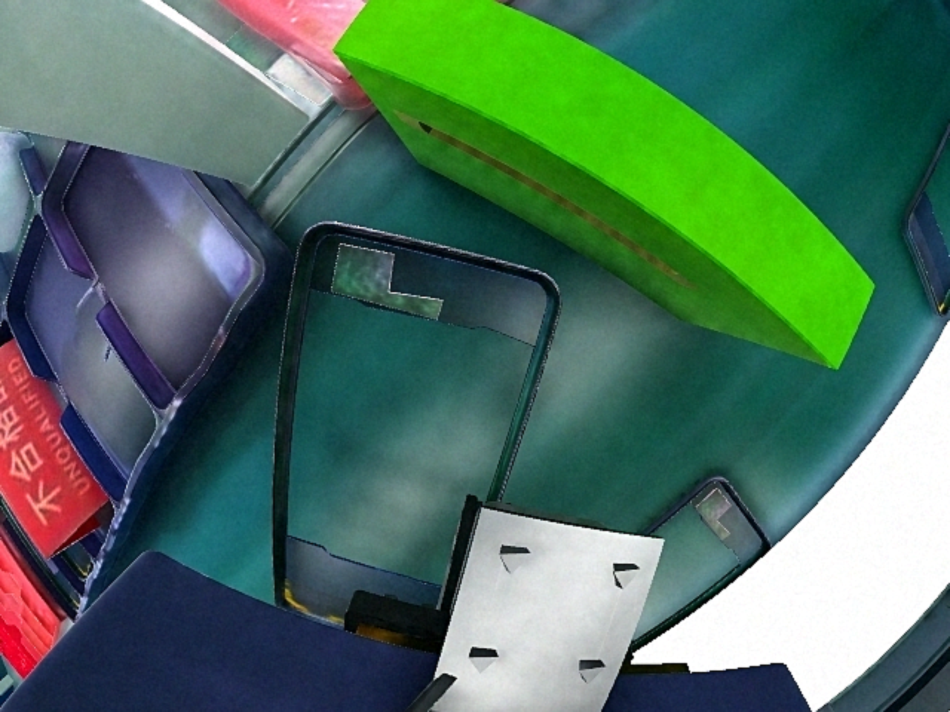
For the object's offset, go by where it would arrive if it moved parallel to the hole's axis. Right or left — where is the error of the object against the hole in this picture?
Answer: Left
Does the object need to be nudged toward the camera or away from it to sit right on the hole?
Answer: Toward it
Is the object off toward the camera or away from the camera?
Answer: away from the camera
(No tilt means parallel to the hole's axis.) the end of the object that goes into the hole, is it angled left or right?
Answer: left
